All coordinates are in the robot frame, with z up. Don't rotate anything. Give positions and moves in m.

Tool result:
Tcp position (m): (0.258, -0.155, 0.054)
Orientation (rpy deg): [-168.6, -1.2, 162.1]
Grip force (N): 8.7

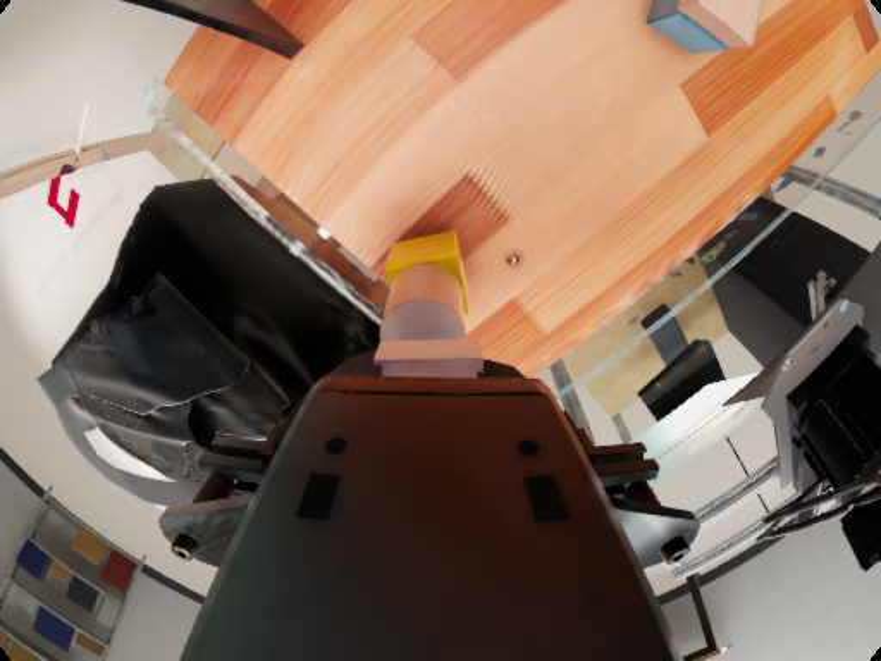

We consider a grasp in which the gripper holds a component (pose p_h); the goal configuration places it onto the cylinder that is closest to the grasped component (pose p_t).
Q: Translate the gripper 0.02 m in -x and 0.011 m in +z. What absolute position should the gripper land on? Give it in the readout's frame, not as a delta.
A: (0.238, -0.155, 0.065)
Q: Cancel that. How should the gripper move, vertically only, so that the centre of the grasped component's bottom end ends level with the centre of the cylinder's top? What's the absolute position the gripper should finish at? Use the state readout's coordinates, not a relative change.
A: (0.258, -0.155, 0.040)
